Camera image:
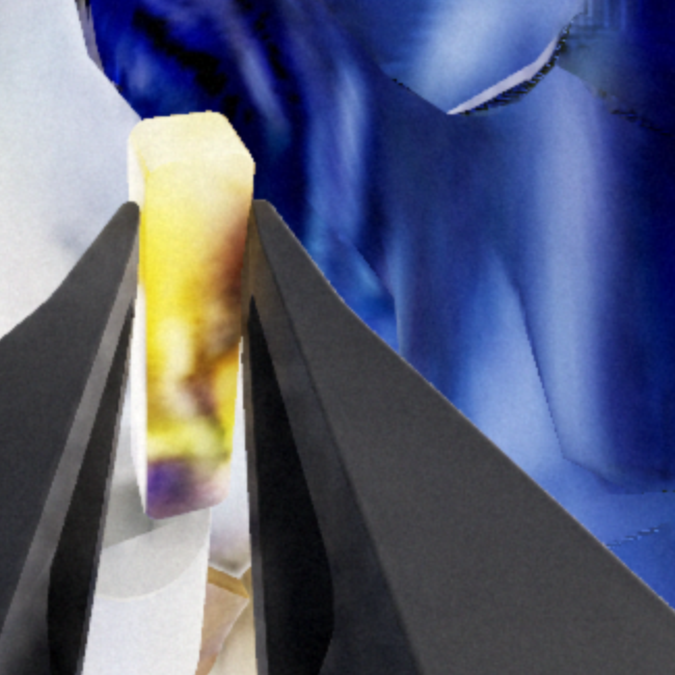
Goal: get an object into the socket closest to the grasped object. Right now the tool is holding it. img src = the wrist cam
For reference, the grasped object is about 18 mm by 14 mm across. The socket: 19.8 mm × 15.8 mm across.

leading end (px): [179, 482]
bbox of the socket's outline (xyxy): [76, 457, 179, 552]
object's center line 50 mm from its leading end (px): [184, 301]
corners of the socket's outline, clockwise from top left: [76, 484], [155, 457], [179, 520], [94, 552]
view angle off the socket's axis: 33 deg
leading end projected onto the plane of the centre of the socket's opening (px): [176, 537]
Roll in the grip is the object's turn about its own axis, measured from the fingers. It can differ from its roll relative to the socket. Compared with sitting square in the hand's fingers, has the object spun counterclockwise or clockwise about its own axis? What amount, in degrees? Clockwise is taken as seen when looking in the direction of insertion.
counterclockwise, 17 deg
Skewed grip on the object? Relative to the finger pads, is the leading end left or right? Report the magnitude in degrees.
right, 2 deg
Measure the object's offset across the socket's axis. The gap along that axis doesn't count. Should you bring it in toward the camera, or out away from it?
Out away from it
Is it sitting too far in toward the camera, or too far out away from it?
Too far in toward the camera
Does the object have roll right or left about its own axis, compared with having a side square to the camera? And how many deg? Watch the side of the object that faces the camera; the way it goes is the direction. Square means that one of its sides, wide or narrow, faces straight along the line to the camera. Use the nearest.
right, 17 deg
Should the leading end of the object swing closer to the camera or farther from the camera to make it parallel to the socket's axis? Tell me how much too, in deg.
closer, 1 deg
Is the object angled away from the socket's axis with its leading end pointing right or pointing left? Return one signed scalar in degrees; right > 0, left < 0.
1
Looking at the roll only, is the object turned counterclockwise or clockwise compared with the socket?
clockwise
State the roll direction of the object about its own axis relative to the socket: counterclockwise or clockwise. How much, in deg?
clockwise, 7 deg
